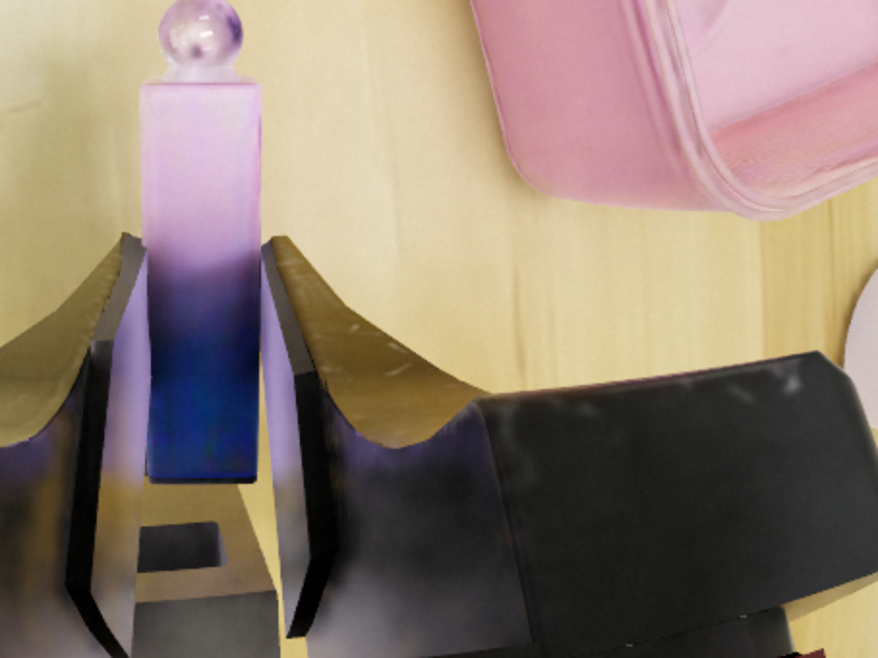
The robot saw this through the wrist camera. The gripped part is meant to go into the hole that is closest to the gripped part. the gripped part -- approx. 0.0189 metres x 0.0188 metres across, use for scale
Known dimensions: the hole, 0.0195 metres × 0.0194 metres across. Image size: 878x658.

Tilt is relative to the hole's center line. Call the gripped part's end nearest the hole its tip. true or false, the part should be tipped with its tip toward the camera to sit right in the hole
true
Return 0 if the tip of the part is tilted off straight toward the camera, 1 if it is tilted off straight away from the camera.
1
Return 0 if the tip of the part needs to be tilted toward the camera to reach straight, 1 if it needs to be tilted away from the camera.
0
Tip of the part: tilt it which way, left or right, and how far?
3° to the right
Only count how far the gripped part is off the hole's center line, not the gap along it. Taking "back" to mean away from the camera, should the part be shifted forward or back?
forward
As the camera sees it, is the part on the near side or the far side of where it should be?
the far side
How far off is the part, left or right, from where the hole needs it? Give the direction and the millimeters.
7 mm right
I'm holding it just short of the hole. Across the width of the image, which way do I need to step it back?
To the left.
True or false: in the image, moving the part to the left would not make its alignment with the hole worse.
True
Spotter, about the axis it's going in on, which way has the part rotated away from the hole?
Clockwise
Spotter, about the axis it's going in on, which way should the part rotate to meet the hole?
Counterclockwise
